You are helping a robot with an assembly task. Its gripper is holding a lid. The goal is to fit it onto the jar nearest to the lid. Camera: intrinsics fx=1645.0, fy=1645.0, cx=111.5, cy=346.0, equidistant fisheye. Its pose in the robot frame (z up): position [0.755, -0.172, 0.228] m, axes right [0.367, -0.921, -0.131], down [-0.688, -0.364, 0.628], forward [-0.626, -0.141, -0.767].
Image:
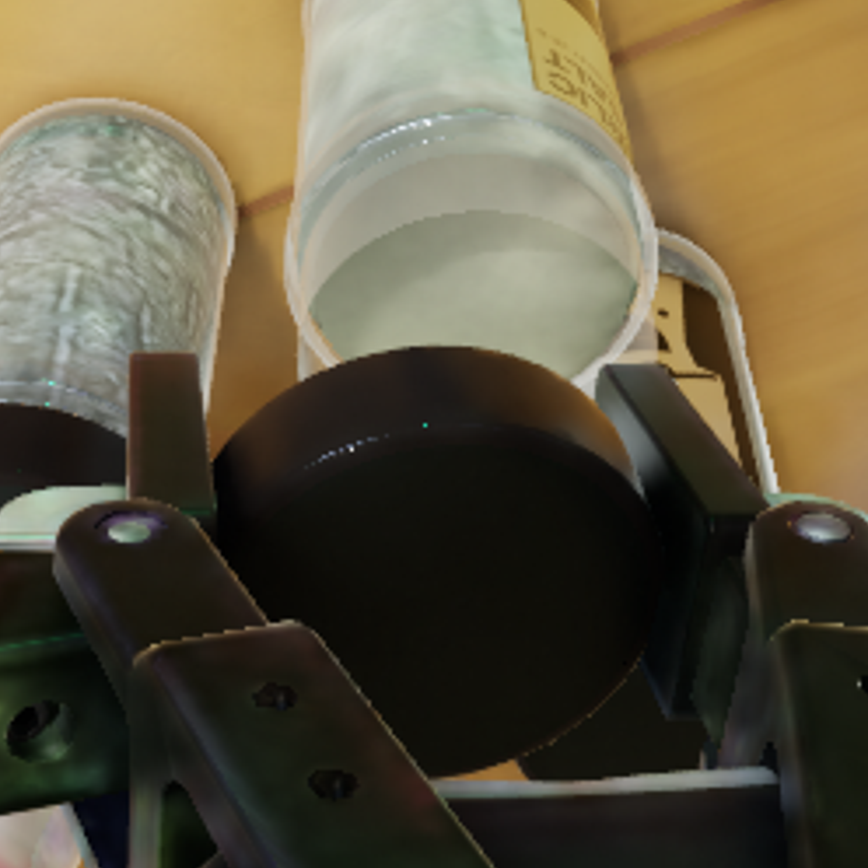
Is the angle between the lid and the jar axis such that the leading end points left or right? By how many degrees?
left, 9°

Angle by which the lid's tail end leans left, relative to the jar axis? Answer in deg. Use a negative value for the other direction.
-9

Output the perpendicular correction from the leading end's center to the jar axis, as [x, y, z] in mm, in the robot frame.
[4.4, -5.6, 0.0]

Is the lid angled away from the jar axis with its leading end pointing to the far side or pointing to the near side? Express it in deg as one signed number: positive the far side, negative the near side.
6

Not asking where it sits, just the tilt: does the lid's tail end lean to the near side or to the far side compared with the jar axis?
near side

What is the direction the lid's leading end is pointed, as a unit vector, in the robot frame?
[-0.16, 0.08, -0.98]

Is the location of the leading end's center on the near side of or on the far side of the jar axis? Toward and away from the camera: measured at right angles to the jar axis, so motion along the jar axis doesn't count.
far side

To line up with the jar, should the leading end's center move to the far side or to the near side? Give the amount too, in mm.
near side, 0.9 mm

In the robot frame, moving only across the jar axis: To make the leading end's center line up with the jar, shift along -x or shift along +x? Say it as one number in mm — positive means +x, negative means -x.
4.4
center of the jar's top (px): (472, 289)
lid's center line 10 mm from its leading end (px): (430, 603)
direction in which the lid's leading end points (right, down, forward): [0.00, -0.54, 0.84]
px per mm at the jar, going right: 8.6
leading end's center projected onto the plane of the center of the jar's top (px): (411, 298)
